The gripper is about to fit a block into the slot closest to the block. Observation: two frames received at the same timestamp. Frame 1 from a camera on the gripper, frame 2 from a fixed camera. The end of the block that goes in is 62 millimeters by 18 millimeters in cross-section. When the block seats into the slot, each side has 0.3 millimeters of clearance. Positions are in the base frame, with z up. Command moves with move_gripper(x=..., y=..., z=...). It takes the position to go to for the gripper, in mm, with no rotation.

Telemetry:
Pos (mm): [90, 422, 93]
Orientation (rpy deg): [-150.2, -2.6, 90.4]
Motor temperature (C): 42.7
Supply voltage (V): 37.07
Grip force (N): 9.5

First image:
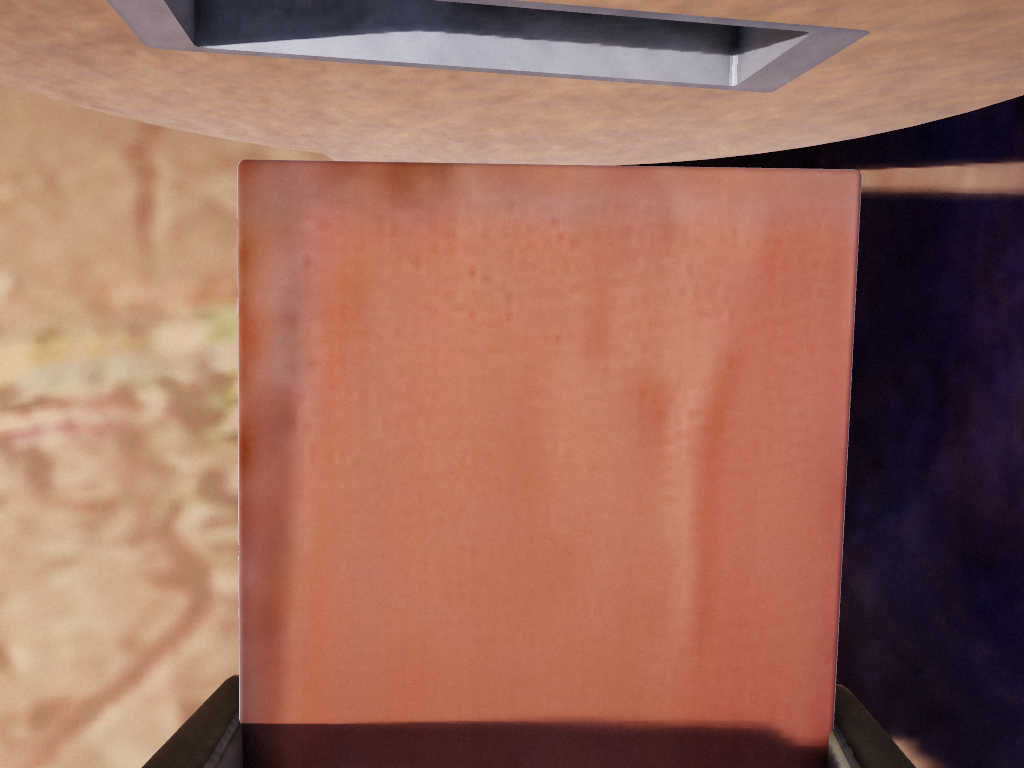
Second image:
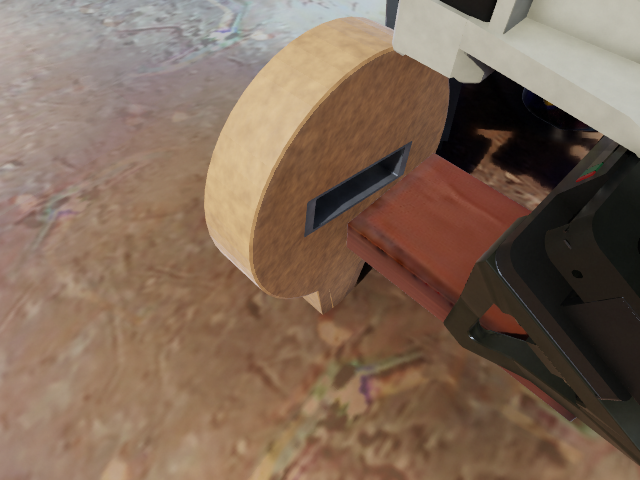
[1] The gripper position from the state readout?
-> [90, 422, 93]
